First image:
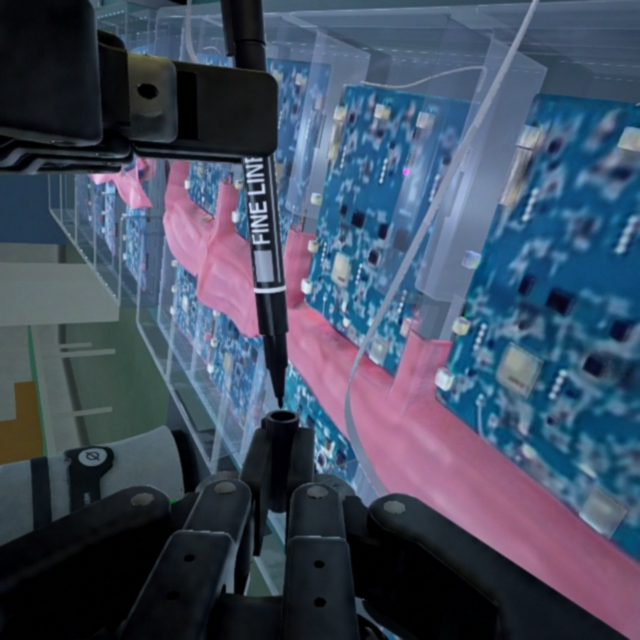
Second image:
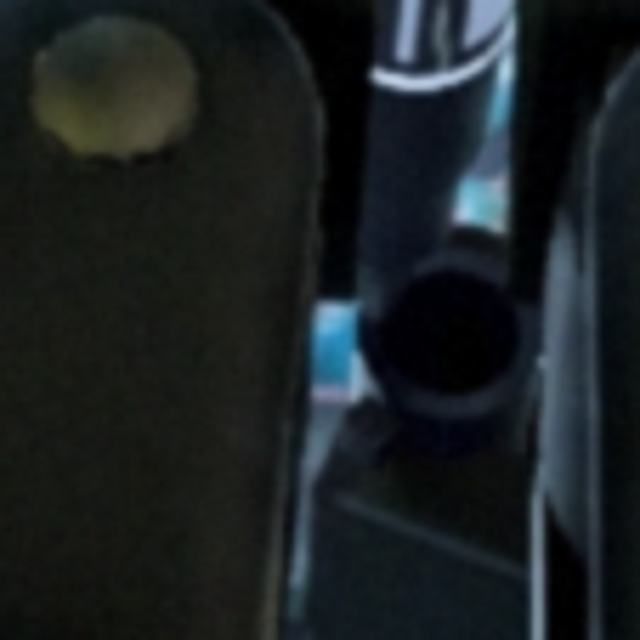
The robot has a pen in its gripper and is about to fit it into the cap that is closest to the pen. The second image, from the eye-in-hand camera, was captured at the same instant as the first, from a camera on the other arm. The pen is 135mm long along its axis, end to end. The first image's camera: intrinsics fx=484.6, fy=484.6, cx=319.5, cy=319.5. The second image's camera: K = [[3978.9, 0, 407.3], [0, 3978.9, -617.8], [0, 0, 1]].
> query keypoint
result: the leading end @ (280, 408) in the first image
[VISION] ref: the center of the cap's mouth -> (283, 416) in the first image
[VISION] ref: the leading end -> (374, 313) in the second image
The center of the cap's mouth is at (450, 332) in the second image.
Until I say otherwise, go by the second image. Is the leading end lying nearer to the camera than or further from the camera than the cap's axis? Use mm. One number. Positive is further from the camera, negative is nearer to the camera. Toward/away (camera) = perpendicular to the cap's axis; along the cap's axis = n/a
0.1
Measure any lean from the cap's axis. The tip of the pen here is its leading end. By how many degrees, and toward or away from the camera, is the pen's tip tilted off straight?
6 degrees, away from the camera.
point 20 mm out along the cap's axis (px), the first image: (284, 356)
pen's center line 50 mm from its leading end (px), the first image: (267, 258)
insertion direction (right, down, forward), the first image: [-0.04, 0.98, 0.21]
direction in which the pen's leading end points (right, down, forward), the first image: [0.06, 0.97, 0.24]
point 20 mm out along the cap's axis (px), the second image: (478, 151)
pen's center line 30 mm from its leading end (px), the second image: (403, 85)
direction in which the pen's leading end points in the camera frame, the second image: [-0.06, 0.58, 0.81]
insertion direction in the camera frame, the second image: [-0.07, 0.67, 0.74]
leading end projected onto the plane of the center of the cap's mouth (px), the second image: (373, 320)
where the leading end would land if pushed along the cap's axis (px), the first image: (280, 410)
